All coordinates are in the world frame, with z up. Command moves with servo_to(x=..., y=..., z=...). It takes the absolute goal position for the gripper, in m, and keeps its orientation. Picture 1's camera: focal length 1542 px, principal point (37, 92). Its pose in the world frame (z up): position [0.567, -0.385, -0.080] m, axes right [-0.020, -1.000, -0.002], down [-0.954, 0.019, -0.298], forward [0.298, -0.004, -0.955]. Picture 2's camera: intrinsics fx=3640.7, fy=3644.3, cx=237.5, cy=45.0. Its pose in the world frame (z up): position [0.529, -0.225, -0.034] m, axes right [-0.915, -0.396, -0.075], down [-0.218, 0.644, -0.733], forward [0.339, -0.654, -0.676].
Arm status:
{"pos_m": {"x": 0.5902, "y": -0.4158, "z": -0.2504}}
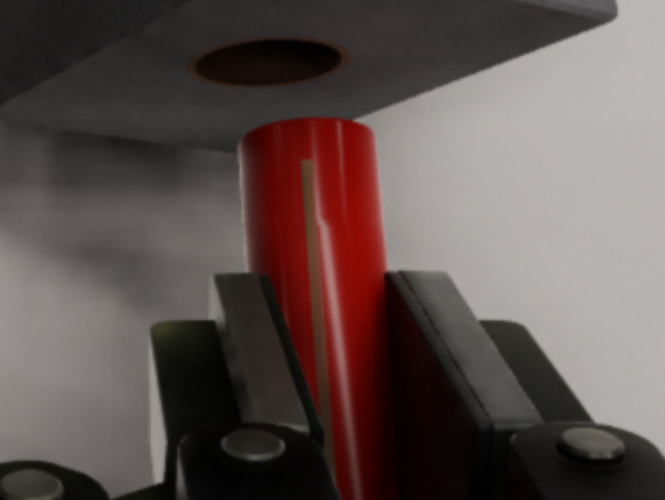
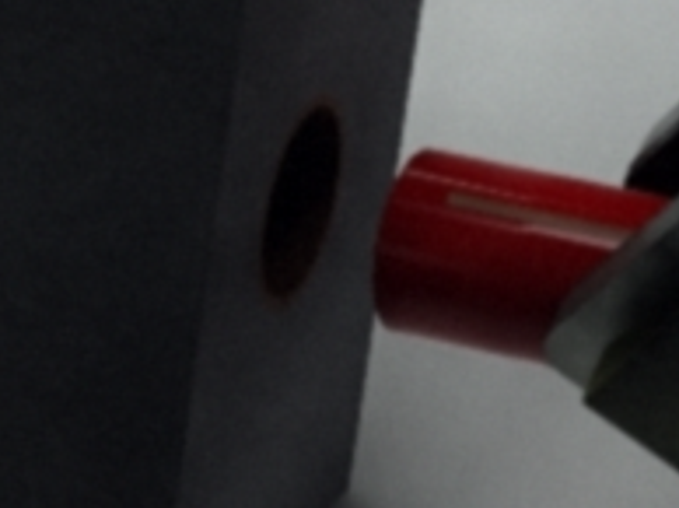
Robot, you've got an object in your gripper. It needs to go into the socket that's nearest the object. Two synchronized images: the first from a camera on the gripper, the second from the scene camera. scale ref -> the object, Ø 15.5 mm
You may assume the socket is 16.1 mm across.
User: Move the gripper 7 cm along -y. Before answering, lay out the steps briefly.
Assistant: Now at {"x": 0.5902, "y": -0.4158, "z": -0.2504}
Move by {"x": 0.0000, "y": -0.0700, "z": 0.0000}
x: 0.5902 + 0.0000 = 0.5902
y: -0.4158 - 0.0700 = -0.4858
z: -0.2504 + 0.0000 = -0.2504
Final answer: servo_to(x=0.5902, y=-0.4858, z=-0.2504)

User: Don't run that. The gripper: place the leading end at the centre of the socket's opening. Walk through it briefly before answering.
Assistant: Now at {"x": 0.5902, "y": -0.4158, "z": -0.2504}
Move by {"x": 0.0070, "y": 0.0049, "z": 0.0067}
x: 0.5902 + 0.0070 = 0.5972
y: -0.4158 + 0.0049 = -0.4109
z: -0.2504 + 0.0067 = -0.2437
Final answer: servo_to(x=0.5972, y=-0.4109, z=-0.2437)
